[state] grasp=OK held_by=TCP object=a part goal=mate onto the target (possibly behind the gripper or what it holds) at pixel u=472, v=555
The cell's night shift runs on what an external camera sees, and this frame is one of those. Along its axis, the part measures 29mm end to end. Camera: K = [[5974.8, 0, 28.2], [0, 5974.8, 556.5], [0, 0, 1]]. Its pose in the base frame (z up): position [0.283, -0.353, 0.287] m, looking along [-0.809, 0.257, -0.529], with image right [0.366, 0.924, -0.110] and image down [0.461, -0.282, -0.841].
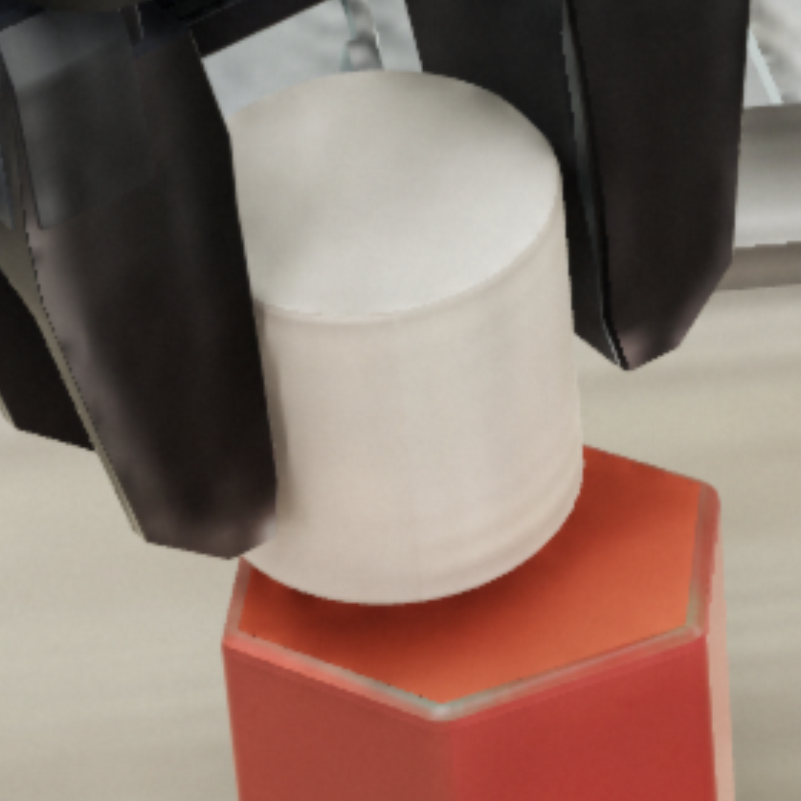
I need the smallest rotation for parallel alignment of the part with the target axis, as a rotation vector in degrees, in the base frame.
[-5, -10, 0]

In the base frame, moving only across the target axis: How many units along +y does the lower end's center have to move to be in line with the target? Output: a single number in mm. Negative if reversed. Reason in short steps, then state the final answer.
Move right ≈ 5.3 mm, along [0.38, 0.93, 0.00]
Move farther from the camera ≈ -3.1 mm, along [-0.93, 0.38, 0.00]
y: 5.3 × 0.93 + -3.1 × 0.38 = 3.8 mm
Final answer: 3.8

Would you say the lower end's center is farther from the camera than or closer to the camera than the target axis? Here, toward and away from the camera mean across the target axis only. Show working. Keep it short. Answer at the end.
Lower end at (397, 480), target at (472, 555)
Gap along the axis ≈ 5.4 mm
Pushed straight on, it lands at (402, 540)
Its miss has a component of 21.4 px farther from the camera
Scale that way ≈ 6.91 px/mm
Offset = 21.4 / 6.91 = 3.1 mm
Final answer: farther

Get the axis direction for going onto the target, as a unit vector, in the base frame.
[0.00, 0.00, -1.00]

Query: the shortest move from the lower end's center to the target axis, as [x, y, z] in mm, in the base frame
[4.9, 3.7, 0.0]

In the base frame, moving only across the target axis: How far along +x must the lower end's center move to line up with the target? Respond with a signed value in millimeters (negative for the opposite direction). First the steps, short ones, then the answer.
Move right ≈ 5.3 mm, along [0.38, 0.93, 0.00]
Move farther from the camera ≈ -3.1 mm, along [-0.93, 0.38, 0.00]
x: 5.3 × 0.38 + -3.1 × -0.93 = 4.9 mm
Final answer: 4.9

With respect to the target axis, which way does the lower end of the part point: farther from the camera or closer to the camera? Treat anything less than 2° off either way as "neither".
farther
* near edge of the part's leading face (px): (407, 608)
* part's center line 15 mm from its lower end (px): (381, 334)
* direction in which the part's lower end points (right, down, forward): [0.12, 0.73, 0.67]
